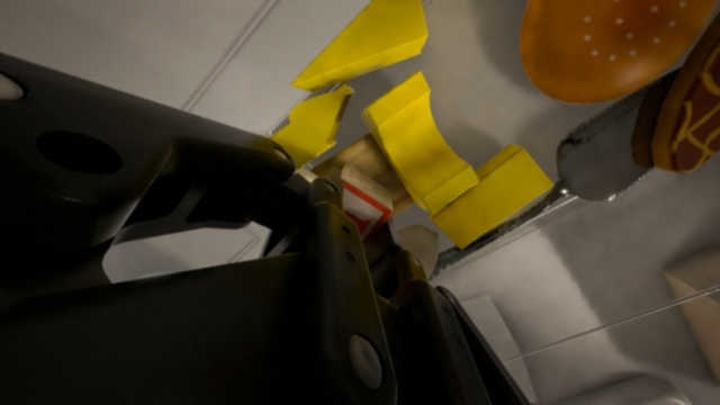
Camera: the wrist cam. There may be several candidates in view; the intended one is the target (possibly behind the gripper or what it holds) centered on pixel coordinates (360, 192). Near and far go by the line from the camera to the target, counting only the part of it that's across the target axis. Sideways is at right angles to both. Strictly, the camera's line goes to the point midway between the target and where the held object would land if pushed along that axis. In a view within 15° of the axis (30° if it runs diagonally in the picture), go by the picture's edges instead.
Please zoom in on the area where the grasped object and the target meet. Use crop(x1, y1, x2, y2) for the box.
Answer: crop(290, 90, 490, 290)
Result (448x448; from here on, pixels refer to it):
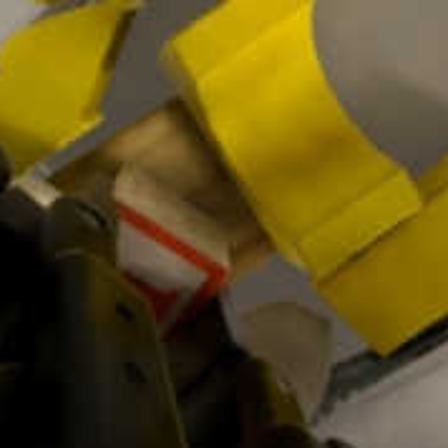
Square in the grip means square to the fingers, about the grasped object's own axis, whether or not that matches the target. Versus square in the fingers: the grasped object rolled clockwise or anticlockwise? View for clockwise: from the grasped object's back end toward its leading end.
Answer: Anticlockwise
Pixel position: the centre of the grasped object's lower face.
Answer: [144, 238]
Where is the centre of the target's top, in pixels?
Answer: [157, 230]
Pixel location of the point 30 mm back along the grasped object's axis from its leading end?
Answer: [134, 285]
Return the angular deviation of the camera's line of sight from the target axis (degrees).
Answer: 20°
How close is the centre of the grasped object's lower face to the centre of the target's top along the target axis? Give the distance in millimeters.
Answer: 3.0 mm
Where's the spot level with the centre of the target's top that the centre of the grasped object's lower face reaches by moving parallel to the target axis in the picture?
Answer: [146, 235]
